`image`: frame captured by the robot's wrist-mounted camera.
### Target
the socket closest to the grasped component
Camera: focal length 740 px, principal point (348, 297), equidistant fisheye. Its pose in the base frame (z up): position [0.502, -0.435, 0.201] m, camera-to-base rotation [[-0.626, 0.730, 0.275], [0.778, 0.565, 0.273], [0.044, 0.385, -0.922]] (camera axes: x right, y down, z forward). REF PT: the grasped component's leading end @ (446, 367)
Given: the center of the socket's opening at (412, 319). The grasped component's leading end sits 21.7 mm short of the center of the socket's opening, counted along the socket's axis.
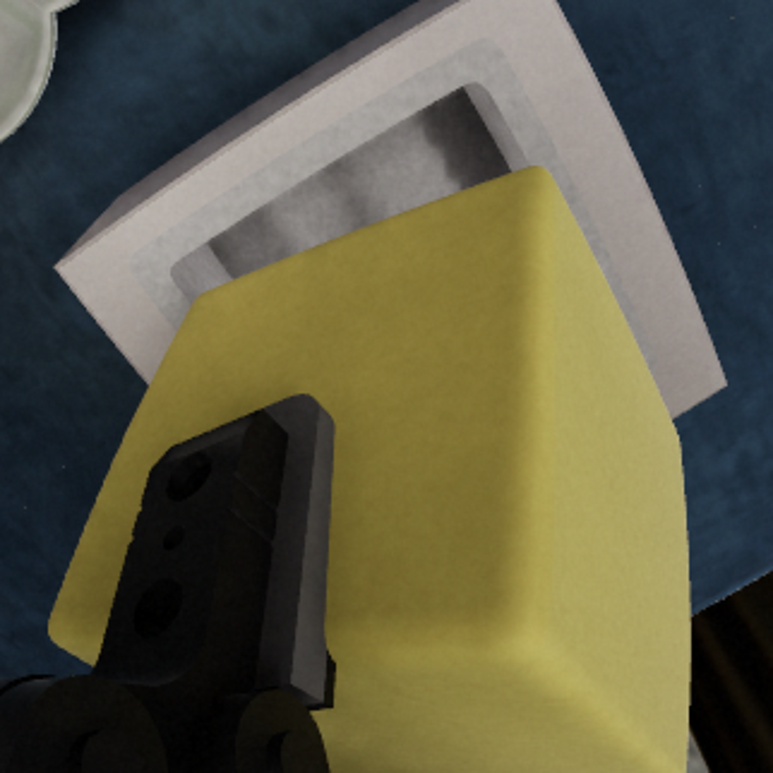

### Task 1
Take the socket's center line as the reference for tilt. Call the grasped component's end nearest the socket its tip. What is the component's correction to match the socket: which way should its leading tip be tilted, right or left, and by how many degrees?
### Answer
Left, 21 degrees
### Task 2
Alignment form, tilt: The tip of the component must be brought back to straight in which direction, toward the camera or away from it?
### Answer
The tip must be brought back 16° away from the camera.
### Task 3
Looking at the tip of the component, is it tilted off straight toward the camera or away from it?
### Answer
Toward
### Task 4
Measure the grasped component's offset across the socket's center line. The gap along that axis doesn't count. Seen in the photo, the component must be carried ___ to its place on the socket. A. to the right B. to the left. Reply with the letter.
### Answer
B
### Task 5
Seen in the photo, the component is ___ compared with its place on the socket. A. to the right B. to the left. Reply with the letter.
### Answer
A
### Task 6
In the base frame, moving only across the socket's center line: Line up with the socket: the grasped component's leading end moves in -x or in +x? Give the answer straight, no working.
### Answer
+x
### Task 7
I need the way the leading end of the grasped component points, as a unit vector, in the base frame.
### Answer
[-0.44, -0.03, -0.90]
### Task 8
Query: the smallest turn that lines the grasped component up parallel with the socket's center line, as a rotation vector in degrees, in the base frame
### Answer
[1, -26, 0]
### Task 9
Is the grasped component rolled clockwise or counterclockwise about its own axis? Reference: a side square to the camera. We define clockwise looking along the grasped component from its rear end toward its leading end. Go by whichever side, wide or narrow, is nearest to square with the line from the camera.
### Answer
counterclockwise
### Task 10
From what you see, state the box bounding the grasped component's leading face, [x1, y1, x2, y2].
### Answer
[193, 152, 679, 493]
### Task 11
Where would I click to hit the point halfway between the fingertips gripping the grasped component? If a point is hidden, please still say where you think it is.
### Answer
(403, 567)
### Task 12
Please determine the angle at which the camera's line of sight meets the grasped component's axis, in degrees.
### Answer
49 degrees
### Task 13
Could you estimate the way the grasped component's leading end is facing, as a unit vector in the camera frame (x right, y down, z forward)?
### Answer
[0.21, -0.68, 0.70]
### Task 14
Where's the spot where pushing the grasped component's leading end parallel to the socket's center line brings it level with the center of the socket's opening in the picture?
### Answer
(430, 319)
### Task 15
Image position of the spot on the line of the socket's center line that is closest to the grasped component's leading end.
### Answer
(427, 367)
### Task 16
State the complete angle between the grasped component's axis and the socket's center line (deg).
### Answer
26 degrees
